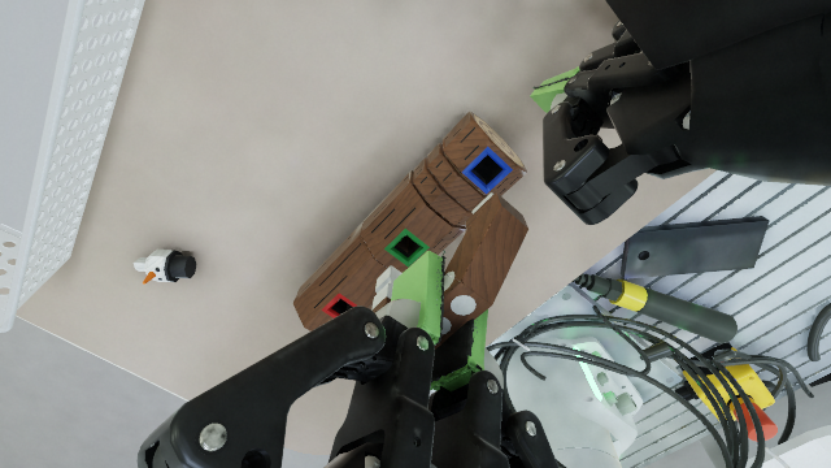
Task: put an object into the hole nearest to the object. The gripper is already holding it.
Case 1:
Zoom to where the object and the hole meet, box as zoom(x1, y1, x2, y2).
zoom(330, 160, 490, 320)
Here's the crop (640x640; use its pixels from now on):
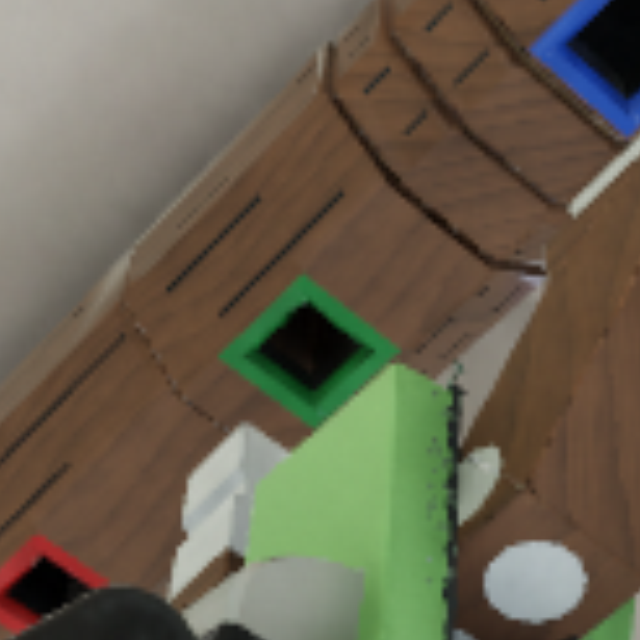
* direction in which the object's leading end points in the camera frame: [0.02, -0.49, 0.87]
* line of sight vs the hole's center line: 32 deg
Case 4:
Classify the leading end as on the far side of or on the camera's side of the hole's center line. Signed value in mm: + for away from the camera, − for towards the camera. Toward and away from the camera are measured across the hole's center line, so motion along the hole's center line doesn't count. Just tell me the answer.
-8.9
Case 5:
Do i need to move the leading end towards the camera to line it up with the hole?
no
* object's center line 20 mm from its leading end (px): [241, 551]
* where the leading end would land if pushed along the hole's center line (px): [272, 302]
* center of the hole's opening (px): [309, 353]
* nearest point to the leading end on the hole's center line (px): [296, 516]
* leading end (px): [252, 459]
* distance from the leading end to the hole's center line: 11.2 mm
